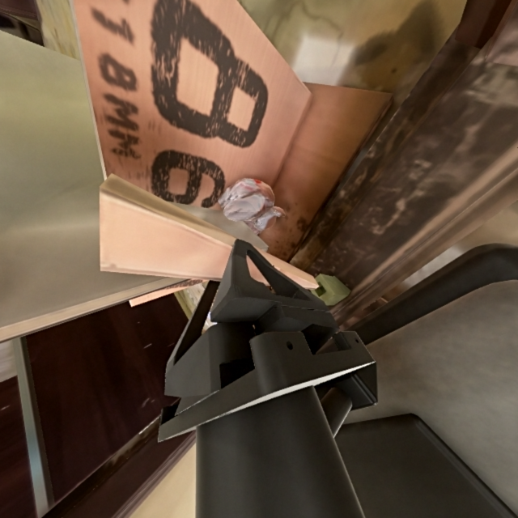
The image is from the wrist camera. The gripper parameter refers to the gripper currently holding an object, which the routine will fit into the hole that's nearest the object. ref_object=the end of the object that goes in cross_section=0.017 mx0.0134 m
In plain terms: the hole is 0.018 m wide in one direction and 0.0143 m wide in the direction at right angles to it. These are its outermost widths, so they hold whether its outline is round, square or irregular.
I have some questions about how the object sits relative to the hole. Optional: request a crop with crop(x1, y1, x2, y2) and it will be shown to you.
crop(260, 220, 360, 320)
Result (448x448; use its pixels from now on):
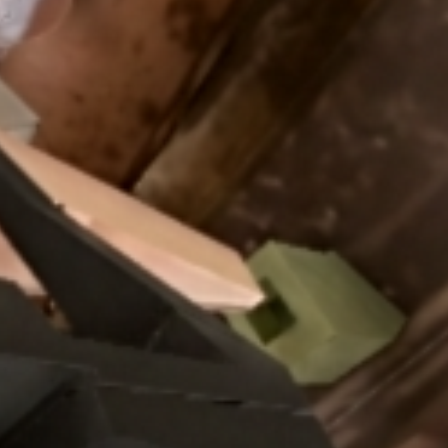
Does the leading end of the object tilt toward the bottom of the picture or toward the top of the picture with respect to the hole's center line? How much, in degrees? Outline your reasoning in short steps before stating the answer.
Leading end at (240, 282)
50 mm back along its center line: (134, 254)
If it were straight, that would be at (140, 267)
The difference has a component of 12.0 px toward the top of the picture
At about 3.78 px/mm, that's 12.0 / 3.78 = 3.2 mm
Its rear end leans asin(3.2 / 50) = 4° that way, so its leading end points toward the bottom of the picture
Final answer: Down, 4 degrees
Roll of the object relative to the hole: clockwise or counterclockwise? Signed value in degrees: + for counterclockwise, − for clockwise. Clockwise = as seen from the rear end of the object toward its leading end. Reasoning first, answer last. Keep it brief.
Across its leading end, its midline runs from (230, 290) to (251, 273)
Matched to the hole, that would run from (230, 290) to (251, 273)
So it's rolled about 0°
Final answer: 0
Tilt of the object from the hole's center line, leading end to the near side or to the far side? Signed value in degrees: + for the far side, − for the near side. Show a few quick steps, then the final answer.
If it were straight, the object would be seen about 31° from end-on
It's seen about 34° from end-on
Its rear end leans 34 - 31 = 3° to the far side, so its leading end points to the near side
Final answer: -3
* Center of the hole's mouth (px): (265, 310)
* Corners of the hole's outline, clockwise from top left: (234, 300), (266, 274), (298, 321), (264, 347)
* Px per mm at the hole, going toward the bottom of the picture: 3.1
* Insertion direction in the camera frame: [0.75, 0.18, 0.63]
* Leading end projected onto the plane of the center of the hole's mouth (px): (269, 286)
